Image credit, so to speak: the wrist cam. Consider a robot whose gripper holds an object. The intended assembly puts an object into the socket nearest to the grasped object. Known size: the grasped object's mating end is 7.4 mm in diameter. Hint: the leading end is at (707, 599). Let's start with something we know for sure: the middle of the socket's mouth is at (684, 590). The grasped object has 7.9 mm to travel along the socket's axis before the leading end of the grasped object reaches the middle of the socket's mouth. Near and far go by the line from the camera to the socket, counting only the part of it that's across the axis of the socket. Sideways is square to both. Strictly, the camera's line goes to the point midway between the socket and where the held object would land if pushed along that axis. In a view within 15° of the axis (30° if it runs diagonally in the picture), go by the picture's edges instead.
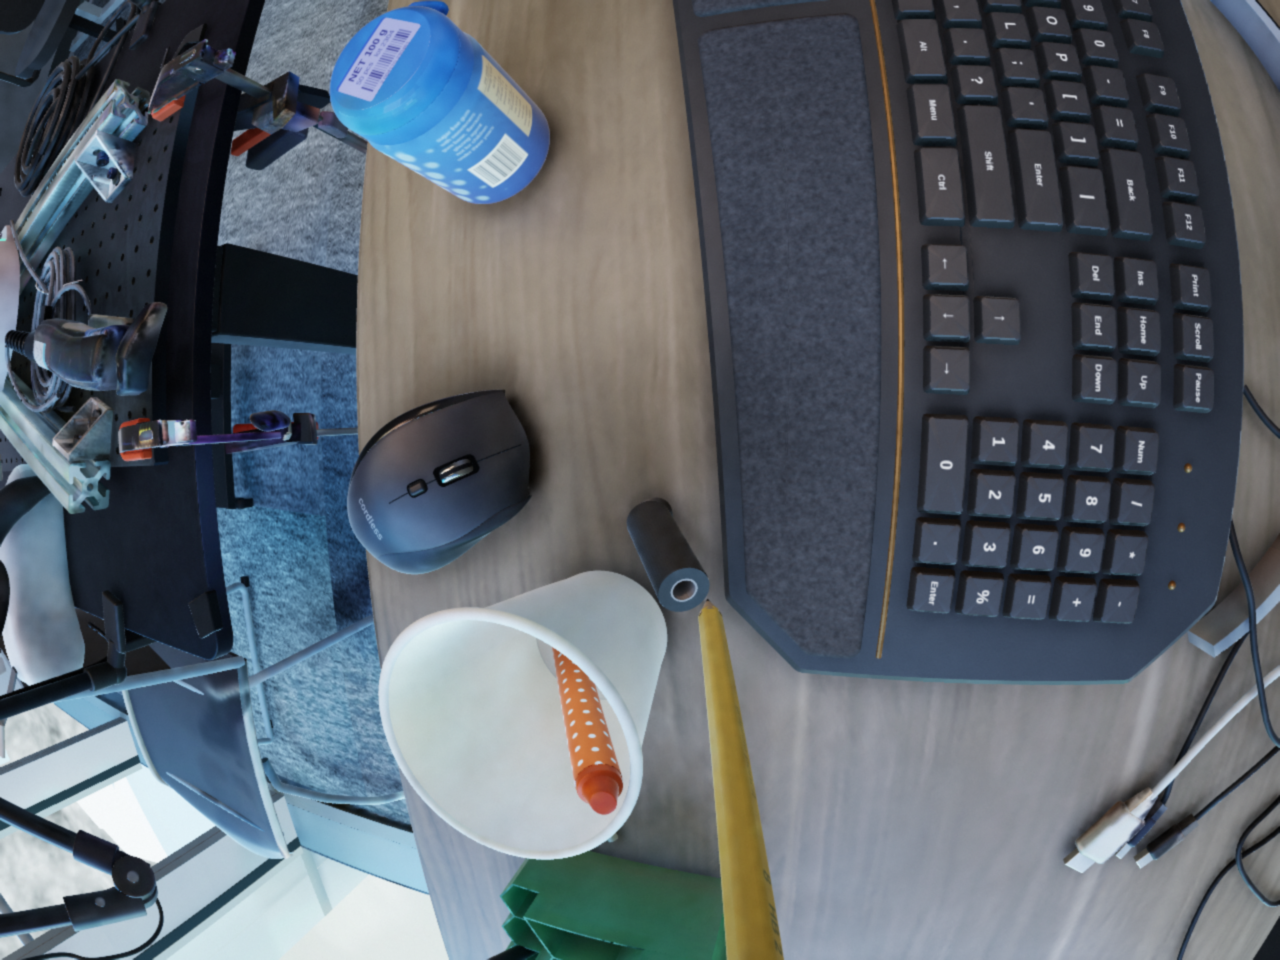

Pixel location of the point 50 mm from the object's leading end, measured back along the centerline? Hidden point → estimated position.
(717, 665)
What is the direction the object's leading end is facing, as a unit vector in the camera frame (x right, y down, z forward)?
[0.05, -0.16, 0.99]
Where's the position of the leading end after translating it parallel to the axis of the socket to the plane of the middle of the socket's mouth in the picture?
(700, 586)
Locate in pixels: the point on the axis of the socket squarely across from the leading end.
(690, 603)
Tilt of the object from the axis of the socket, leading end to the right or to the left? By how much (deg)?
right, 7 degrees
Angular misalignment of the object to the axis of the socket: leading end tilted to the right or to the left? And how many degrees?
right, 7 degrees
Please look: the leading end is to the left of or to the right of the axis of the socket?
right
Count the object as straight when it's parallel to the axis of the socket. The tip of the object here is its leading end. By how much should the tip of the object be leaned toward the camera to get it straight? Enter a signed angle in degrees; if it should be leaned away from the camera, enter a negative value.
22°
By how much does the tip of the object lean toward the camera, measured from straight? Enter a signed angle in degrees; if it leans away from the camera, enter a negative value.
-22°
